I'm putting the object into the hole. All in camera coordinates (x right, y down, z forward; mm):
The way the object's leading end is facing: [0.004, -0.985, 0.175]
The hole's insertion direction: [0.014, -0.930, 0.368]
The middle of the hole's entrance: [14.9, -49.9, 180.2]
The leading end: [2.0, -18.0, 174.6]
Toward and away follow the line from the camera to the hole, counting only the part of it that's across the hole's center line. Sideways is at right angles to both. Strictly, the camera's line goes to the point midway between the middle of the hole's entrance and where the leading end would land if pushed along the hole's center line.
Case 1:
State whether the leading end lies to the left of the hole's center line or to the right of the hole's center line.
Left
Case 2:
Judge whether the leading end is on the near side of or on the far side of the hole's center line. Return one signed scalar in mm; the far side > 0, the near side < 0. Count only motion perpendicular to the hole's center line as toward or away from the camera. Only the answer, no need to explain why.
+6
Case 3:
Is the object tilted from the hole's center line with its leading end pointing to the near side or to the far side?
Near side
